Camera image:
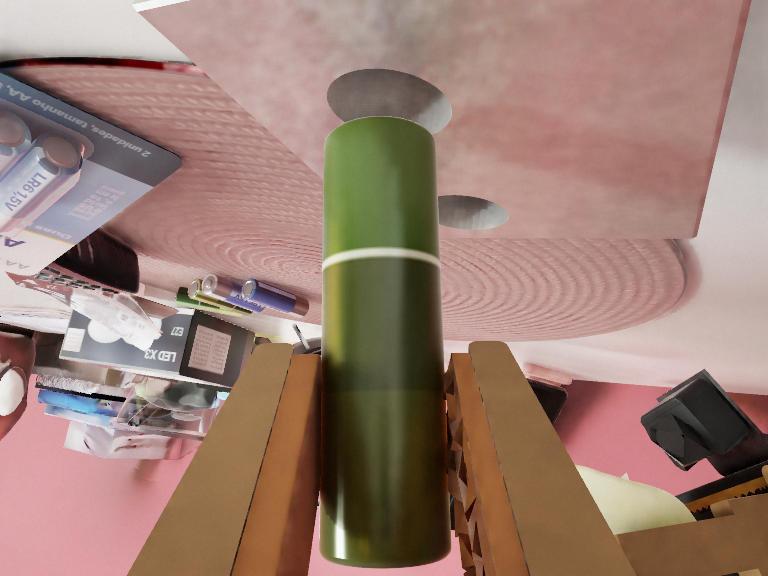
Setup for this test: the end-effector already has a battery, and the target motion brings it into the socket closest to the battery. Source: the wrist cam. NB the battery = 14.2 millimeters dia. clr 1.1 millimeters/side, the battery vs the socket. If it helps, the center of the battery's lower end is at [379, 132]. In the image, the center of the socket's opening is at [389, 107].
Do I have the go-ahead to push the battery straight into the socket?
No. Tilt the battery's rear end 9.4° to the left, pivoting on its leading end. Then guide it straight in.
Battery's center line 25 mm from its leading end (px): [382, 325]
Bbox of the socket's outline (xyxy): [326, 68, 451, 139]
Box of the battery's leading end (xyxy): [328, 104, 431, 156]
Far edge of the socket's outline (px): [383, 137]
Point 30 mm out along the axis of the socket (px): [351, 335]
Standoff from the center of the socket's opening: 3.7 mm
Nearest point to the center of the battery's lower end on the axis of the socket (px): [384, 132]
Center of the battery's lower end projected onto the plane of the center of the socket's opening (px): [384, 107]
